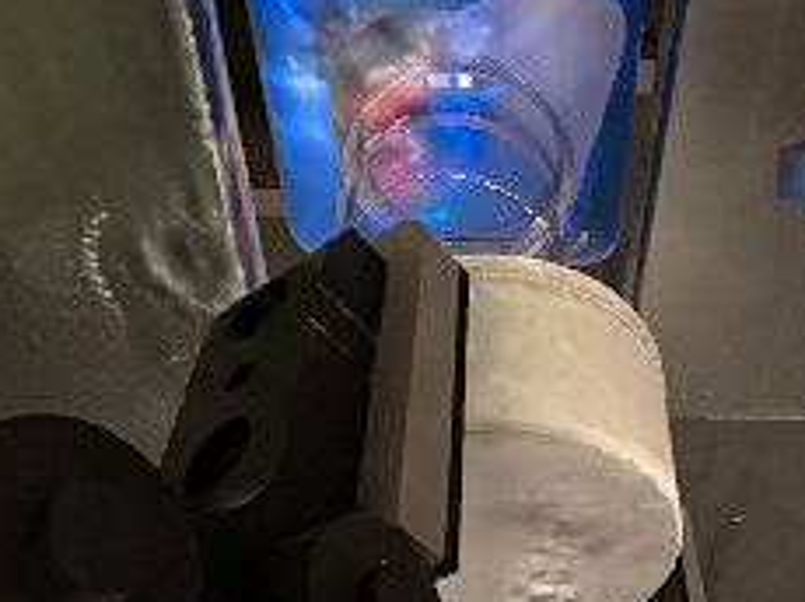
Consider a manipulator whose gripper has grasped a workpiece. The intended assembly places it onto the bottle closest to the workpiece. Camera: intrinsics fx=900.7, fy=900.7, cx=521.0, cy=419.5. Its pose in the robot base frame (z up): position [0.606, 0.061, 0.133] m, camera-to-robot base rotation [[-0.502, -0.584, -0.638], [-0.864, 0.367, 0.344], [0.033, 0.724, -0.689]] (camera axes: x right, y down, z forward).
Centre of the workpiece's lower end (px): (489, 393)
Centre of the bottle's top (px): (451, 273)
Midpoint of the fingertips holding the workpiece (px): (495, 447)
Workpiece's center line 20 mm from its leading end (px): (491, 531)
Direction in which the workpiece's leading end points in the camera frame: [-0.03, -0.73, 0.68]
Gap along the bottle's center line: 32.2 mm
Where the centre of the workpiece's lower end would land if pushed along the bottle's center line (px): (487, 235)
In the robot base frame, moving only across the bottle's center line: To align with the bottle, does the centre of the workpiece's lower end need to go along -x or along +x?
-x
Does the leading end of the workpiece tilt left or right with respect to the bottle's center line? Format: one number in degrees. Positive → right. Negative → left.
-0.1
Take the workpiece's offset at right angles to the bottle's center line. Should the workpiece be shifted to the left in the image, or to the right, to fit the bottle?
It should be shifted to the left.
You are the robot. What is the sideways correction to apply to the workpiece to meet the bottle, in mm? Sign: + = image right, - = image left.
-5.1 mm
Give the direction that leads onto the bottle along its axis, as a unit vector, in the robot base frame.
[0.00, 0.00, -1.00]
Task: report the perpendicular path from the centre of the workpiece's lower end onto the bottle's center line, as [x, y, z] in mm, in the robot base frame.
[-3.0, 8.0, 0.0]
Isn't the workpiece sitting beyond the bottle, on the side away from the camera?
No
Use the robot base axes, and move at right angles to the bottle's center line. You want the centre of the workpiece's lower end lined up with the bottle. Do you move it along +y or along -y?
+y
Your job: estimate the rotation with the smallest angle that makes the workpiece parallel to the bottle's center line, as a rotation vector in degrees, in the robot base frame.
[0, 1, 0]
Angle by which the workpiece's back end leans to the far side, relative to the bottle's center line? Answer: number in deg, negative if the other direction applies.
0.6
